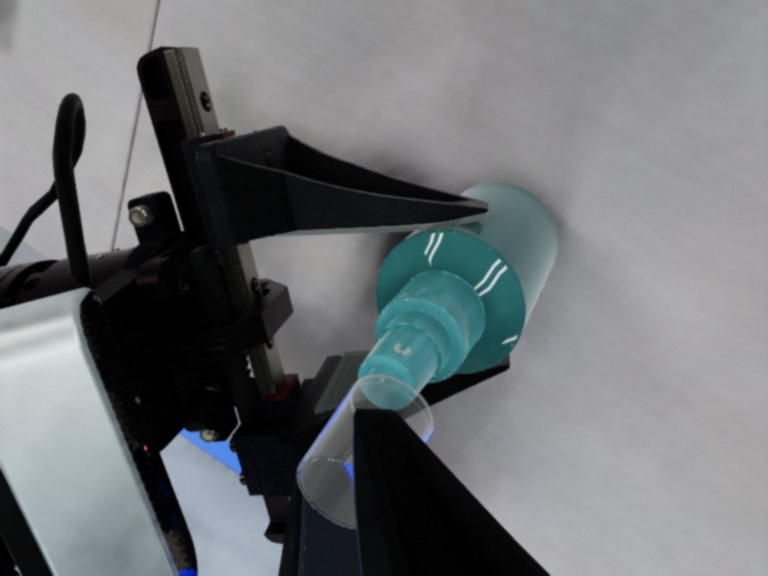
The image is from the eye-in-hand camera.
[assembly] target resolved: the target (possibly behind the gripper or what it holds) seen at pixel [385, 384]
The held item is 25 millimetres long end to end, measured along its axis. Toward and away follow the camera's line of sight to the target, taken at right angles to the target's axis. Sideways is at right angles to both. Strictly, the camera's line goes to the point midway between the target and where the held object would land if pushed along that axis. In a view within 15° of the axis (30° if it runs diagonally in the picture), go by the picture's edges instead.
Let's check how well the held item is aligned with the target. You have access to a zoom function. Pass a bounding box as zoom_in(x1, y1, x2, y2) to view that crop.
zoom_in(290, 270, 540, 520)
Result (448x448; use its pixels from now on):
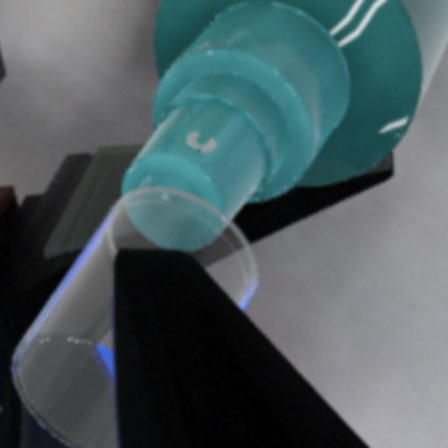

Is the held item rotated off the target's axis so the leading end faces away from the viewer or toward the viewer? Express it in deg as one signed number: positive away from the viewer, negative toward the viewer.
-8

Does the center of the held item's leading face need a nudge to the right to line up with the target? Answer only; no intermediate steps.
no

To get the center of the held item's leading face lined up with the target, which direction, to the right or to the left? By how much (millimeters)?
left, 5 mm

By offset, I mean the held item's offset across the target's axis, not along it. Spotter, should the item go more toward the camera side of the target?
Yes

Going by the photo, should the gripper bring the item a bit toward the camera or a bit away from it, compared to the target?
A bit toward the camera, 2 mm.
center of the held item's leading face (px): (181, 252)
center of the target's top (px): (170, 205)
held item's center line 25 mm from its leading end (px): (86, 403)
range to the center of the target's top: 13.9 cm
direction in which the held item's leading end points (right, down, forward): [0.41, -0.49, 0.77]
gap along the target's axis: 4 mm
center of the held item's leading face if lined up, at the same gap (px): (157, 222)
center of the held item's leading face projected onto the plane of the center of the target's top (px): (193, 234)
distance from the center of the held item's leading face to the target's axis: 5 mm
